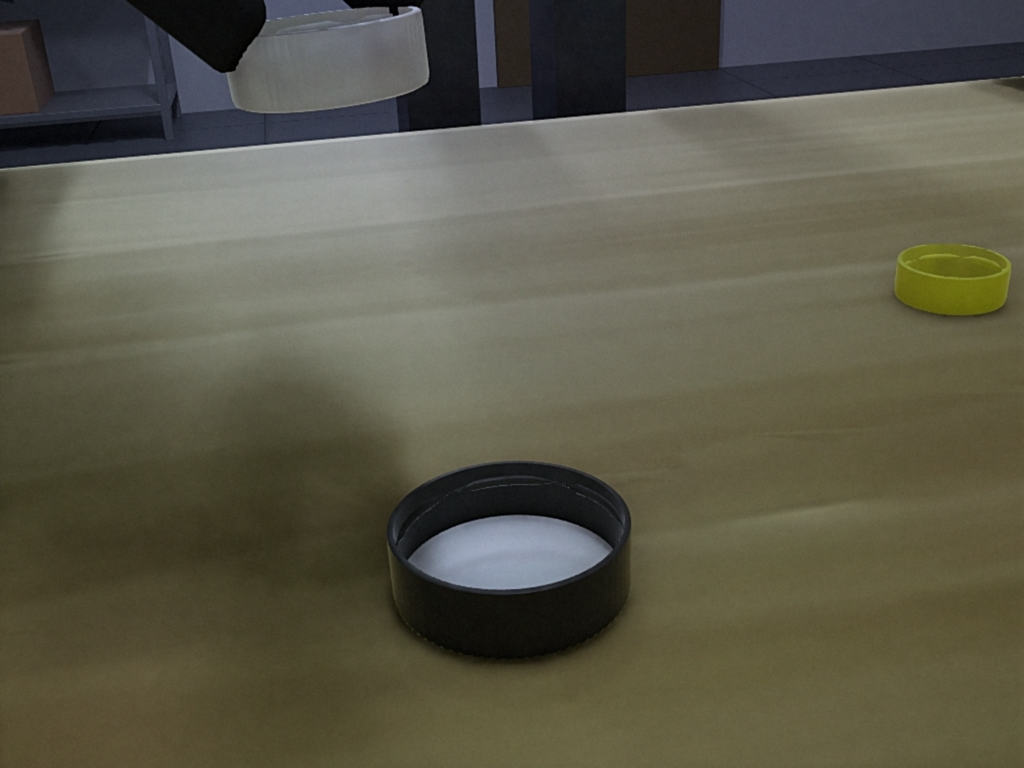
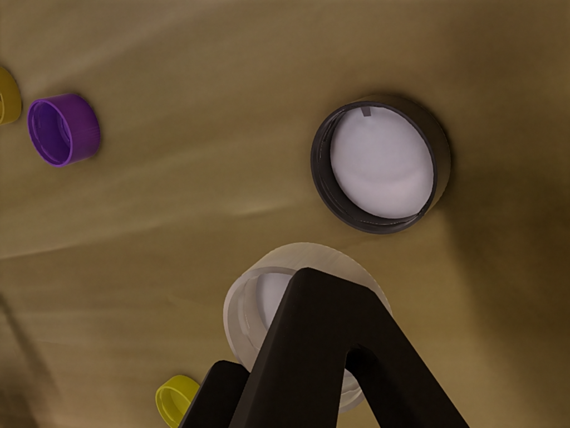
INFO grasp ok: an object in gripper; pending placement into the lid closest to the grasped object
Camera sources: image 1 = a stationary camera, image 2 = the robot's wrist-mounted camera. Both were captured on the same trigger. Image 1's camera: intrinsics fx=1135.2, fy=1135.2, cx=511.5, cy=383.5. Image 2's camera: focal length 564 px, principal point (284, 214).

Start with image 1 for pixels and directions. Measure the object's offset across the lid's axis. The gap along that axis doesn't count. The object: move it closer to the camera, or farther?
Closer

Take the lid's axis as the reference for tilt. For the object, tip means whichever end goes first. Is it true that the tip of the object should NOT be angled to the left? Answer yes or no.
no

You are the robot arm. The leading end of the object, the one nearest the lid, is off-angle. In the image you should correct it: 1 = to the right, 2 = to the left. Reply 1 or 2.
2

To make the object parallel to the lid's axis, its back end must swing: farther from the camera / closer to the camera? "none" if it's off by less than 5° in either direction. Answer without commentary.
none
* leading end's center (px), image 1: (332, 94)
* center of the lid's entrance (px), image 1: (508, 520)
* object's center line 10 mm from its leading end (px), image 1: (321, 26)
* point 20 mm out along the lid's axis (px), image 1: (503, 420)
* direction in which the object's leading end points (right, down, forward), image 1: [0.10, 0.91, 0.40]
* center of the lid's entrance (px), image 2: (369, 170)
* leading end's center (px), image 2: (320, 312)
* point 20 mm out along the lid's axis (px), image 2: (339, 189)
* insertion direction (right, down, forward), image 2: [0.54, -0.34, 0.77]
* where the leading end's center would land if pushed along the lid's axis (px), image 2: (445, 191)
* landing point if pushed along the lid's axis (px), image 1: (379, 506)

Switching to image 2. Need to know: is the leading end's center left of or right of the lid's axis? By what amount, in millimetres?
24.4 mm right

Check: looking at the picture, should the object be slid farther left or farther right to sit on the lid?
Farther left

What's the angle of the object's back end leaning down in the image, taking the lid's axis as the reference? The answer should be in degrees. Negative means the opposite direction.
1.6

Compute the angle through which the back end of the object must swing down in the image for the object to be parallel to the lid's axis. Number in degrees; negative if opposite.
-1.6
